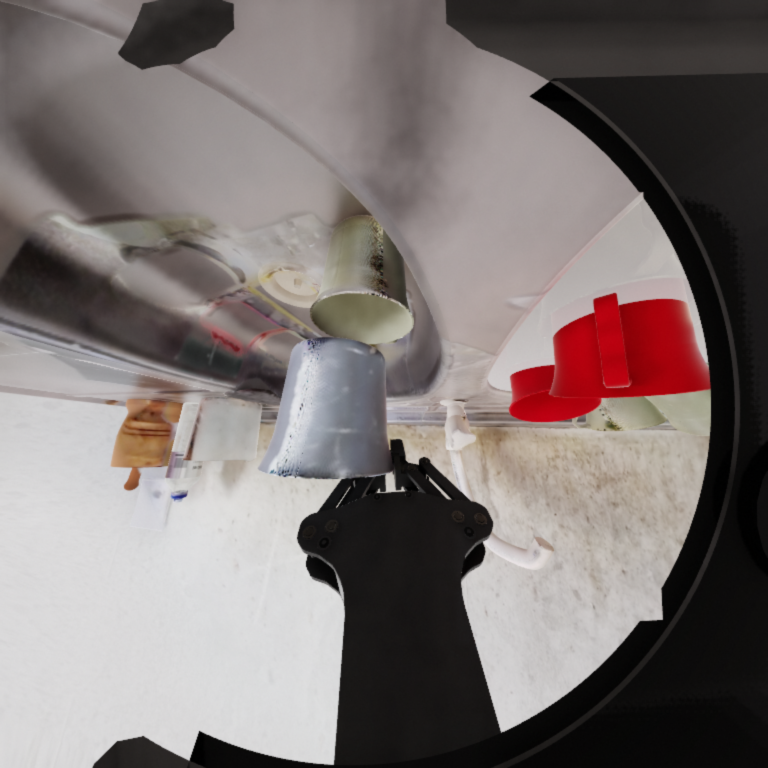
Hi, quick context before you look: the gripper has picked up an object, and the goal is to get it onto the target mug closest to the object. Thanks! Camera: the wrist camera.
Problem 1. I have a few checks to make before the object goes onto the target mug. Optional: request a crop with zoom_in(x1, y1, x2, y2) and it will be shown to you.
zoom_in(120, 150, 500, 530)
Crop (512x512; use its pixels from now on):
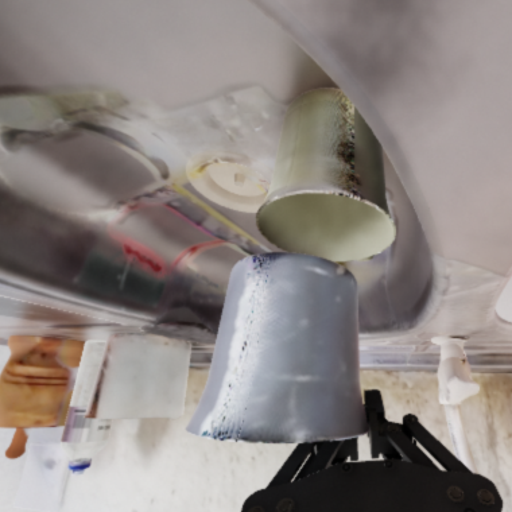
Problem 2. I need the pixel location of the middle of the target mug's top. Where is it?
(327, 234)
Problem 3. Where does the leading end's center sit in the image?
(297, 271)
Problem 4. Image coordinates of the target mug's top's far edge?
(322, 261)
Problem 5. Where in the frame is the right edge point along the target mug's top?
(393, 241)
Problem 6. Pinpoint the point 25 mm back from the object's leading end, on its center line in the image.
(294, 314)
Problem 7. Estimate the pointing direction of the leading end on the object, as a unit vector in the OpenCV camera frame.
[0.03, -0.98, 0.21]
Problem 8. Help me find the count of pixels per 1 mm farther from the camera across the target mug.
0.8
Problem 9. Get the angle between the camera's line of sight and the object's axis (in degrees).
70.5
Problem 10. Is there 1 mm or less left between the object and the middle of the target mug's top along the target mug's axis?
No
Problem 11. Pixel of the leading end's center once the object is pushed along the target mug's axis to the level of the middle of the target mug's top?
(301, 221)
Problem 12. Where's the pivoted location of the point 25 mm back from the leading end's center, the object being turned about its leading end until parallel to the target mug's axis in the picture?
(294, 313)
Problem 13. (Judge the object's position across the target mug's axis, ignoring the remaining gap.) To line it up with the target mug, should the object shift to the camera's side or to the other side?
the other side
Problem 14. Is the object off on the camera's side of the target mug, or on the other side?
the camera's side
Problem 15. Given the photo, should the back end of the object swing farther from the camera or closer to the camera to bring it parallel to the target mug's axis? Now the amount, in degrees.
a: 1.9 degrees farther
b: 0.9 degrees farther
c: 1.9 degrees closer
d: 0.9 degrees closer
c
